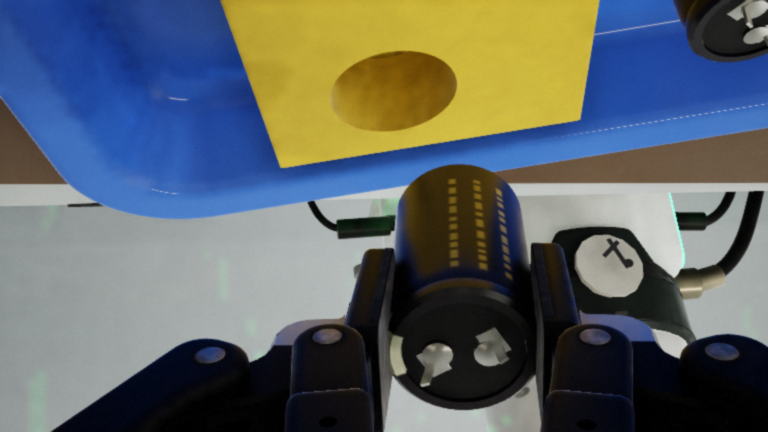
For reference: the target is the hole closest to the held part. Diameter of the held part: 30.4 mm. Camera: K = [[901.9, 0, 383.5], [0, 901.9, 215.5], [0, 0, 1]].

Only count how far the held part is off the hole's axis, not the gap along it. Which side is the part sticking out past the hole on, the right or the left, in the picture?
right

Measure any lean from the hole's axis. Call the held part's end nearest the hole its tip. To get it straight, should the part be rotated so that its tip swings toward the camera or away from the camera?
Toward the camera

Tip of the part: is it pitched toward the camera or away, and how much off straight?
Away, 31°

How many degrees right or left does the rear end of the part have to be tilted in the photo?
5° right.

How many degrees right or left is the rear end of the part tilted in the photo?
5° left.
